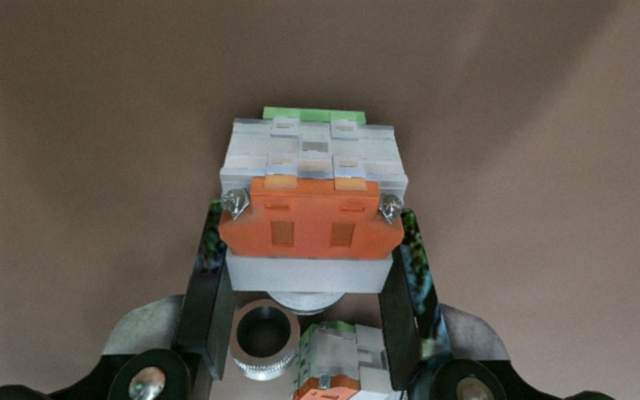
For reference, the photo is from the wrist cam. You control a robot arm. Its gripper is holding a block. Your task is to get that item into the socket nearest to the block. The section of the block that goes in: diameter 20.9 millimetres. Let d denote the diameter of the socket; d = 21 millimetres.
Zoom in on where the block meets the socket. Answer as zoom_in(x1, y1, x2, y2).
zoom_in(70, 40, 430, 400)
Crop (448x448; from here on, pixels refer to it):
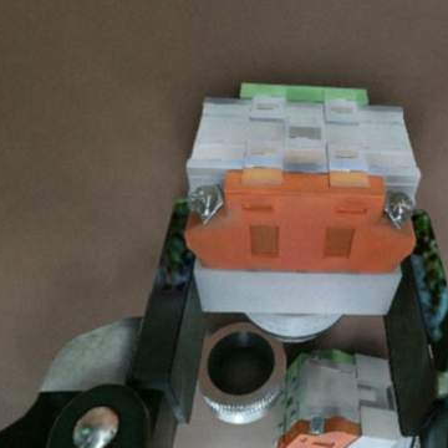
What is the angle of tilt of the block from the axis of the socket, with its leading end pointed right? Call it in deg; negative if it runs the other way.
0.2
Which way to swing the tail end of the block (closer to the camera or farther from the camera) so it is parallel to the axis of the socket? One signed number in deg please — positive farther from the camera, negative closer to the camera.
3.6
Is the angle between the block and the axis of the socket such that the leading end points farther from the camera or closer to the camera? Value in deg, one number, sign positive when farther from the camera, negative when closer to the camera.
3.6
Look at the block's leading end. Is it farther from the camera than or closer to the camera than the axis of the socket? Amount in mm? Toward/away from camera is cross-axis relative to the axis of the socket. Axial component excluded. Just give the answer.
Closer, 4.2 mm
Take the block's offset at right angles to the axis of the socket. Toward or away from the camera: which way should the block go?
Away from the camera
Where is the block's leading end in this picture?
(292,304)
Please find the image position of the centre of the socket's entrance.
(241,361)
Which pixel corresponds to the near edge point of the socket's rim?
(240,395)
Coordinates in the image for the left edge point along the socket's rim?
(206,363)
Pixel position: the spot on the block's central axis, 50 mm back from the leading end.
(303,155)
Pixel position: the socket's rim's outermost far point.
(241,331)
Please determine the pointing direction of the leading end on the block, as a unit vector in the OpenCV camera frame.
[-0.07, 0.69, 0.72]
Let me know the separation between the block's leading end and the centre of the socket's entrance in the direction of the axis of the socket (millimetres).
37.5 mm
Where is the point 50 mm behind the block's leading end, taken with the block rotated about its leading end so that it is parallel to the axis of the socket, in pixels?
(303,144)
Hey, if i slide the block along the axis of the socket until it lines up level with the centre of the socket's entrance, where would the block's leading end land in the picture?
(288,371)
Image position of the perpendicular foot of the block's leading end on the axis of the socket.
(234,292)
